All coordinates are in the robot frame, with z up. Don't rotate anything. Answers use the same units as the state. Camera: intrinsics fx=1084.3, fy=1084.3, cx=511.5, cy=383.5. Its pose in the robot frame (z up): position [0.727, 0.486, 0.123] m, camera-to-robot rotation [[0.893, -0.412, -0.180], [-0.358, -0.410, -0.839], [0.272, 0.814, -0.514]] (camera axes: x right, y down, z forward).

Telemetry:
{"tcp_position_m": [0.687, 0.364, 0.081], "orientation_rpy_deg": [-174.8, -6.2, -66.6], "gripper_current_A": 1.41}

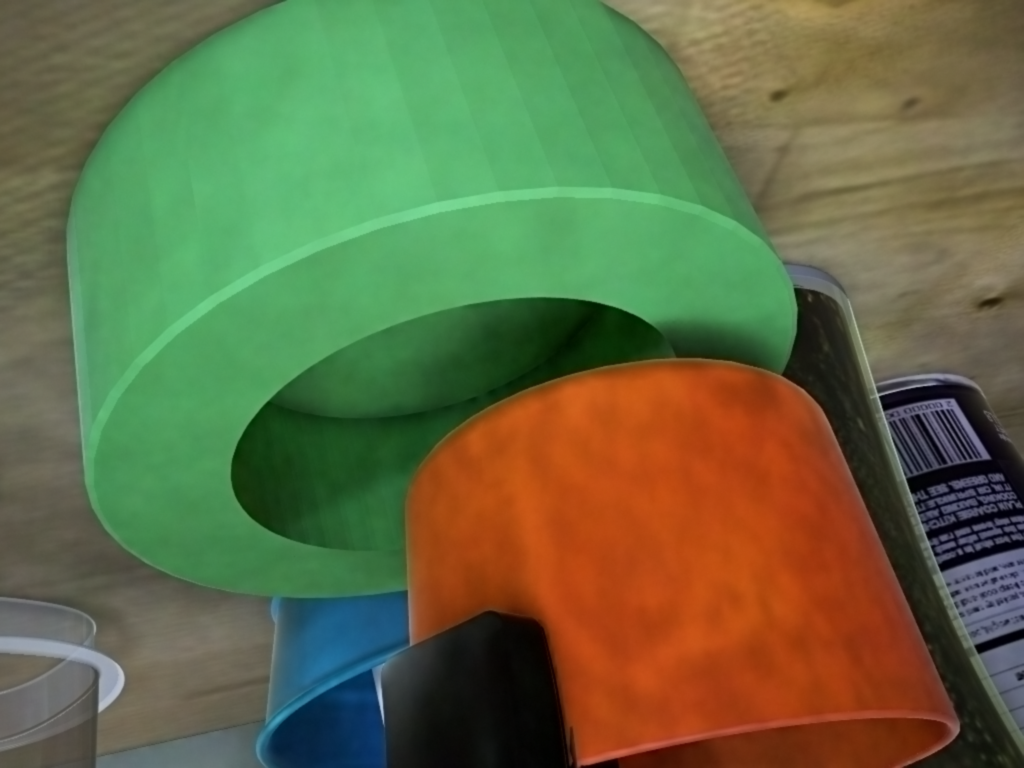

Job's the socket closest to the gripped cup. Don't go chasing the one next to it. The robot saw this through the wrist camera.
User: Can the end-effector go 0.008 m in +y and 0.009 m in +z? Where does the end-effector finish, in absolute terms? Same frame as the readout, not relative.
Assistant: [0.687, 0.372, 0.090]
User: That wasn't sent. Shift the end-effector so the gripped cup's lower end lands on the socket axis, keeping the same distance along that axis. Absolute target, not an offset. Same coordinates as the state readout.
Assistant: [0.668, 0.375, 0.081]
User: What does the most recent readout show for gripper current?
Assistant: 1.41 A
